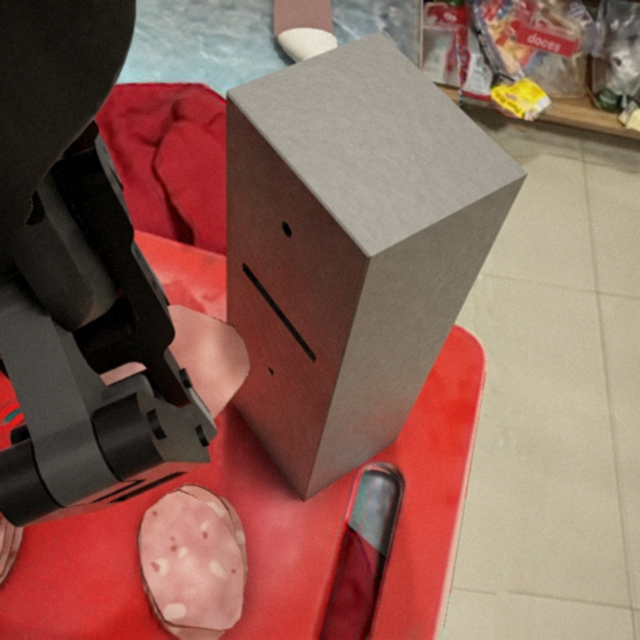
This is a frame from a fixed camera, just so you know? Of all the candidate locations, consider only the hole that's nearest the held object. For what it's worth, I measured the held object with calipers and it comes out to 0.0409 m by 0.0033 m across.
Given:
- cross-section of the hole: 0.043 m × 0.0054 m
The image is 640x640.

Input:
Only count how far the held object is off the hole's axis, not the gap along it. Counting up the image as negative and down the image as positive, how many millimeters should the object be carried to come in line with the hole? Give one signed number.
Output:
-5.1 mm
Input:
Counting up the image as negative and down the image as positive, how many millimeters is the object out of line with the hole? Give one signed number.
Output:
+5.1 mm
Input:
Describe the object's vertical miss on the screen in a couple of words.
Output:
Too far down
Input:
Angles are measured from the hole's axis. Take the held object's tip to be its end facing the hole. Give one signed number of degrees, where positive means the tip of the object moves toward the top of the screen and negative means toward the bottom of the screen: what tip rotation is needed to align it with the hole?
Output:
10
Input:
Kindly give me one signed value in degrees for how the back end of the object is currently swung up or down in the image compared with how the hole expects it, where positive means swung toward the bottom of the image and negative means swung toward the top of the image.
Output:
-10°
